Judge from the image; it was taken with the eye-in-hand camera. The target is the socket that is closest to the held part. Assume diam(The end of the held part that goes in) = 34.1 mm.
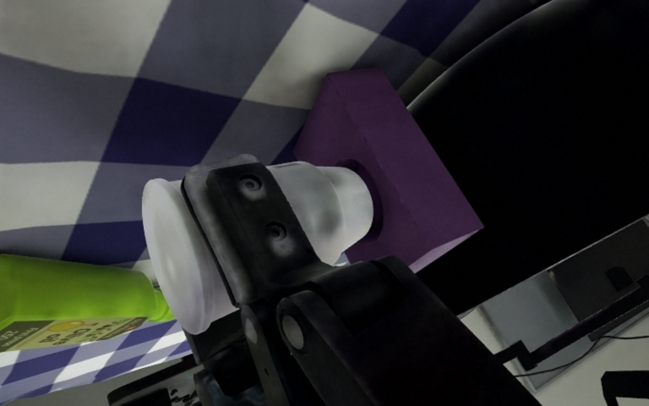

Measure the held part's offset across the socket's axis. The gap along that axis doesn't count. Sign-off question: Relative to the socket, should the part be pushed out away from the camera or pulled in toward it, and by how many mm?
Out away from the camera, 10.2 mm
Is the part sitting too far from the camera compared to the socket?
No
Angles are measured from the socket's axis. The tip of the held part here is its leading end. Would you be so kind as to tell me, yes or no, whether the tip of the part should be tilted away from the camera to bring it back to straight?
No
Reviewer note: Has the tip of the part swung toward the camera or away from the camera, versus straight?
The tip has swung 8° away from the camera.
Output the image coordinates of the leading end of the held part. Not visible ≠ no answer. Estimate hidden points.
(349, 202)
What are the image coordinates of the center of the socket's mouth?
(354, 202)
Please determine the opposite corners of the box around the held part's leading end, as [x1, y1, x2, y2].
[326, 167, 376, 237]
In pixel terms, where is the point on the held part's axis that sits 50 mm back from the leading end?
(233, 238)
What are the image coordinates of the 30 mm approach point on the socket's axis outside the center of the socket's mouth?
(291, 221)
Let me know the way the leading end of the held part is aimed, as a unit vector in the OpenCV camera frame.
[0.77, -0.23, 0.60]
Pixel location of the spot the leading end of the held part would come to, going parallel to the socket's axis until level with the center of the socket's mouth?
(367, 197)
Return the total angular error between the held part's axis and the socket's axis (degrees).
8 deg
